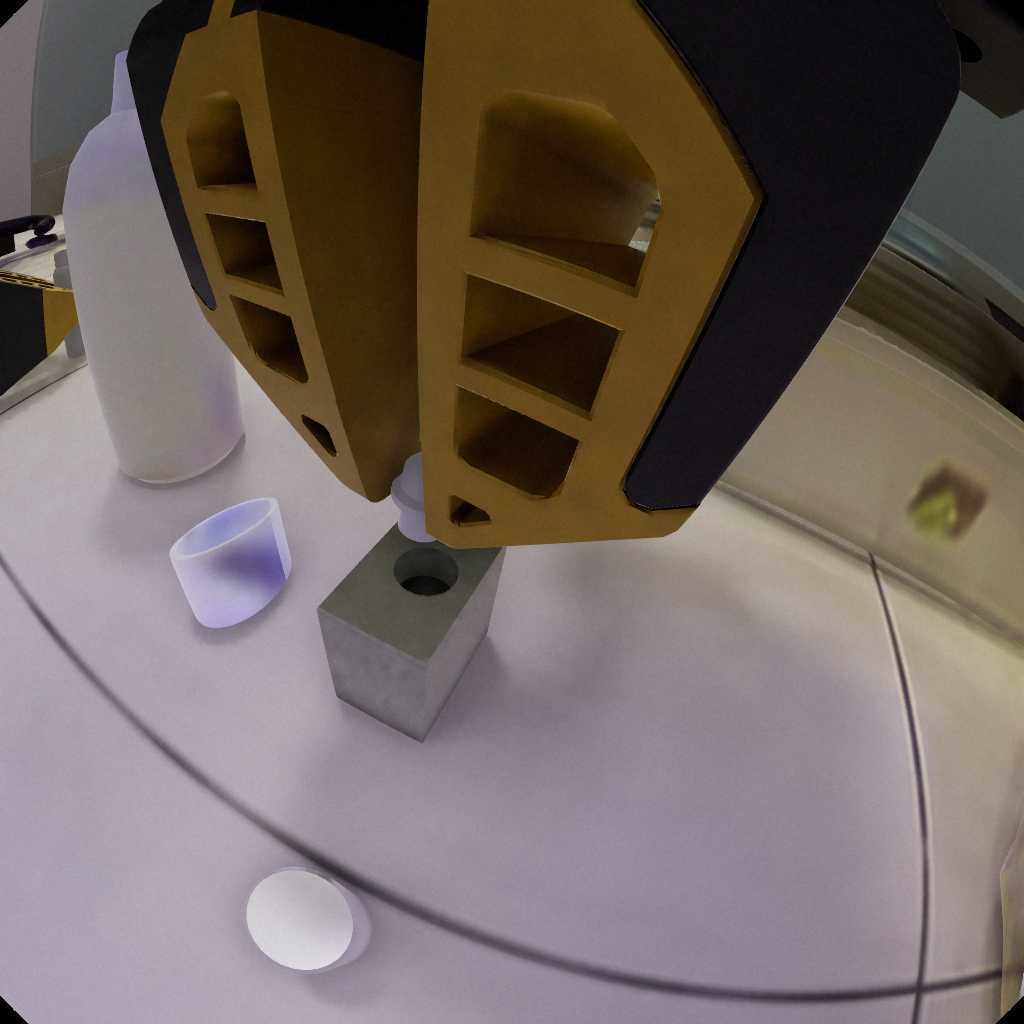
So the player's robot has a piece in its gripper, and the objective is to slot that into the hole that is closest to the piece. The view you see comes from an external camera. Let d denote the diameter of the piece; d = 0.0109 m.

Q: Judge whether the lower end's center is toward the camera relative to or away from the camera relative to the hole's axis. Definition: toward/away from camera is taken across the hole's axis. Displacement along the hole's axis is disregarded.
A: toward

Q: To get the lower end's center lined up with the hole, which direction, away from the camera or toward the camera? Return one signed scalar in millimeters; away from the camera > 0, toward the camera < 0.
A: 2.7

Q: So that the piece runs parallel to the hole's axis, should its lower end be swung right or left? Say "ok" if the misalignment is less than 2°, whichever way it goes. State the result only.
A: right

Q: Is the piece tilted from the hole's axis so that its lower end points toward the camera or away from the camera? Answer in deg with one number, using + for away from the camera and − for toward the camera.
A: -1.3

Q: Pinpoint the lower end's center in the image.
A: (421, 526)

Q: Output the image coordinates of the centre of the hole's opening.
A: (426, 570)

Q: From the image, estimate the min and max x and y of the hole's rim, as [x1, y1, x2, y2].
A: [393, 547, 458, 595]

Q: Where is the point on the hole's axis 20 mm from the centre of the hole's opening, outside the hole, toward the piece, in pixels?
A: (433, 481)

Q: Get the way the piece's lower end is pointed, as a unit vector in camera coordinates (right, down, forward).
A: [-0.26, 0.76, 0.59]

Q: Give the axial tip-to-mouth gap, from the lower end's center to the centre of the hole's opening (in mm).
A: 13.1 mm

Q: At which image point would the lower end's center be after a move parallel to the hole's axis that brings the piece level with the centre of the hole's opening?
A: (418, 581)

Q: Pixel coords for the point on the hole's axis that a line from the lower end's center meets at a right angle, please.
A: (430, 515)

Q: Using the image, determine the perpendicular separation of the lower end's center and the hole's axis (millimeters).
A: 3.0 mm
